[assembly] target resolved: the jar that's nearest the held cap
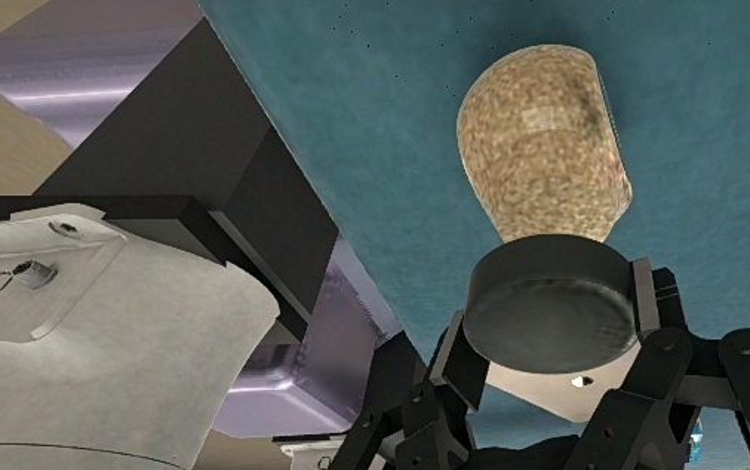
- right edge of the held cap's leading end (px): (637, 290)
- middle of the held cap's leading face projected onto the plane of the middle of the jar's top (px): (548, 216)
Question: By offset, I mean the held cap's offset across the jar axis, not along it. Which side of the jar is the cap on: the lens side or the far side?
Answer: the lens side
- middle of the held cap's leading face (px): (552, 294)
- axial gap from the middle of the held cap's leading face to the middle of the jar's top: 43 mm
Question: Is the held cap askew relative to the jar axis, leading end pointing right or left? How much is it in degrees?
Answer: right, 2°
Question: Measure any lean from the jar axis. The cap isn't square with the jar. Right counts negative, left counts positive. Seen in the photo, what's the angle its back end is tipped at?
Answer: 2°
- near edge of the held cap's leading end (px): (548, 232)
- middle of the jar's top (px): (555, 223)
